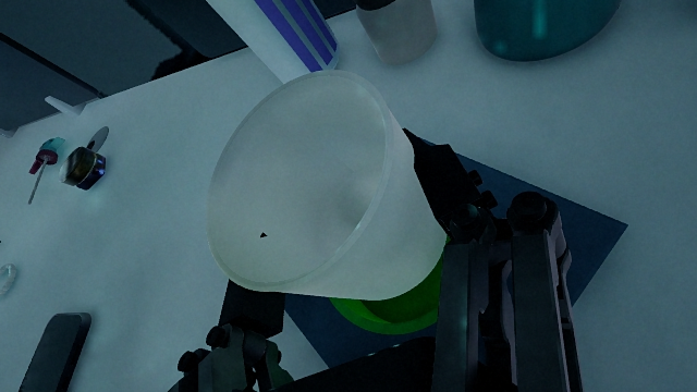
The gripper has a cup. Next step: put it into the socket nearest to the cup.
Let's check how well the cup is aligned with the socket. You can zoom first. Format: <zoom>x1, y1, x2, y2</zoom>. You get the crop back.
<zoom>220, 62, 550, 392</zoom>
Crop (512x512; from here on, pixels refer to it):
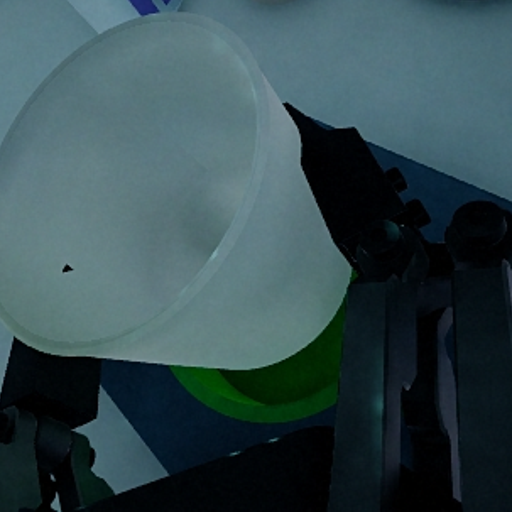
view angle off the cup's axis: 30 deg
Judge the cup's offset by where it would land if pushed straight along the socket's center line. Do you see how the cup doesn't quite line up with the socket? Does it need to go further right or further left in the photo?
It needs to go further right.
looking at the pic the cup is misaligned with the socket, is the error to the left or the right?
to the left
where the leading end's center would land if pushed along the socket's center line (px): [248, 258]
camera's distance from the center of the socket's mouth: 16.2 cm
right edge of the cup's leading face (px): [353, 235]
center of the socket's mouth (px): [260, 280]
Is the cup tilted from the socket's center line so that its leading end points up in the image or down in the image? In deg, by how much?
up, 2 deg
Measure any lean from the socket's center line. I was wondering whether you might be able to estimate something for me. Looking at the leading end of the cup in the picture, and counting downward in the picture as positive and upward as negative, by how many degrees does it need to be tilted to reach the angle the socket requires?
+2°
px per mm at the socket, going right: 2.8
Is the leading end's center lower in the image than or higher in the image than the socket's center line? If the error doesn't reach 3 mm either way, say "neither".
higher
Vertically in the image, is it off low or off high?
High
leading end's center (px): [245, 256]
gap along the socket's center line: 2.3 mm
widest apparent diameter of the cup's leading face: 214 px
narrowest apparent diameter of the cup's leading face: 188 px
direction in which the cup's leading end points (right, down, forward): [0.51, 0.35, 0.79]
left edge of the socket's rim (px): [162, 295]
